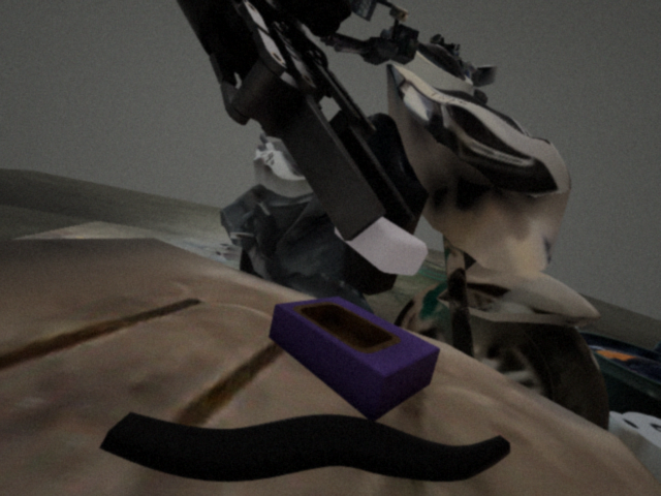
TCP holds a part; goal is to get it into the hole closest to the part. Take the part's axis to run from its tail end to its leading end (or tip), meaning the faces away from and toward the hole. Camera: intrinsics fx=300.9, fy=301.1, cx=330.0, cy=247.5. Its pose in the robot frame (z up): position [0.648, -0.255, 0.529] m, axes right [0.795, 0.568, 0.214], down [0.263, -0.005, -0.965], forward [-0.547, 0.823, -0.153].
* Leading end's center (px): [371, 254]
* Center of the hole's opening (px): [345, 323]
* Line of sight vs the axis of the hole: 68°
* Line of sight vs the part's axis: 75°
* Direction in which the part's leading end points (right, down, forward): [-0.40, 0.87, 0.30]
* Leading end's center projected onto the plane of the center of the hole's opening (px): [355, 320]
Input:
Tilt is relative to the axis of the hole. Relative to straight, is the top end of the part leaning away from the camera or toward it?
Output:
It leans 7 degrees toward the camera.
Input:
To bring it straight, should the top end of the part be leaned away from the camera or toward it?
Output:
Lean it 7 degrees away from the camera.
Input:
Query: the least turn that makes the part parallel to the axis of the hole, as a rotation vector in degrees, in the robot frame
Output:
[-1, -15, 0]
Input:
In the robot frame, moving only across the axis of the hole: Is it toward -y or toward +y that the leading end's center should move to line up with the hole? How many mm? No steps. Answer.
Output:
-y, 8.4 mm
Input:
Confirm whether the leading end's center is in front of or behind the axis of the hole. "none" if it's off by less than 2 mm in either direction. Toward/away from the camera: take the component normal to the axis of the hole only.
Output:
Behind
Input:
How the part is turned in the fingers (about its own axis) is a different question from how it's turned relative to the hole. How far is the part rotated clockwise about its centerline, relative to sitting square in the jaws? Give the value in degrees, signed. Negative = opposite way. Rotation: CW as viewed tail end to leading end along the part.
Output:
15
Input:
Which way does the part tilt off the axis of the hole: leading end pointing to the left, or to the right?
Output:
Left
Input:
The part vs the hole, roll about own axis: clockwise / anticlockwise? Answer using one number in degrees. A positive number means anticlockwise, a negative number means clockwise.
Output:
-6
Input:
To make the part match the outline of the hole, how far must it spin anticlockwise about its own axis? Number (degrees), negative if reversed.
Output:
6
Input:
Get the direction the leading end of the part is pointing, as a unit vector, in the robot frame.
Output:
[-0.25, 0.01, -0.97]
